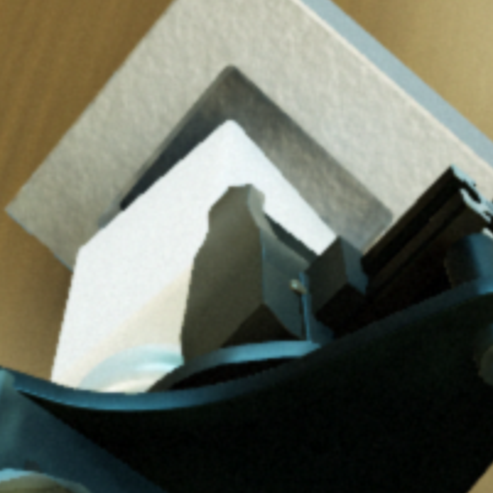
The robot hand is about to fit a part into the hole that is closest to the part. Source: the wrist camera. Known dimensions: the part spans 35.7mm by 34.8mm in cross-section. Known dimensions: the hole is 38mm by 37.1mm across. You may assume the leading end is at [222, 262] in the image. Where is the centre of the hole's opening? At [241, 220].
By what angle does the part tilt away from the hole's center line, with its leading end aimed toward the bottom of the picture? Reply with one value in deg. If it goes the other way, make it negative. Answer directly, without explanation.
-5
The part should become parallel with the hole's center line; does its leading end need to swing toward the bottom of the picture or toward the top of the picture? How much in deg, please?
Down, 5°
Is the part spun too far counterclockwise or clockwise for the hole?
Clockwise
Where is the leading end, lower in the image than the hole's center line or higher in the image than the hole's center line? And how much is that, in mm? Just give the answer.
Lower, 6.2 mm
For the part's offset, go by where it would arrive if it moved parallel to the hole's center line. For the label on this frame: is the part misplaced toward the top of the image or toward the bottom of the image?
Bottom
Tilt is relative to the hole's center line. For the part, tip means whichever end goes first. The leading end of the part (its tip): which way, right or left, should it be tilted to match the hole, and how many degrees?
Right, 9°
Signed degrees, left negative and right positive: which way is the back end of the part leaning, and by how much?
+9°
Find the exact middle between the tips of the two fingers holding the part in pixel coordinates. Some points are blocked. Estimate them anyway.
[197, 332]
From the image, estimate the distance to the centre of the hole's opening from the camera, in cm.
23.9 cm
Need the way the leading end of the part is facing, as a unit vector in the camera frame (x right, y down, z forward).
[0.08, -0.30, 0.95]
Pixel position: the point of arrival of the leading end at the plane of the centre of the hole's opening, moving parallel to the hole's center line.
[228, 255]
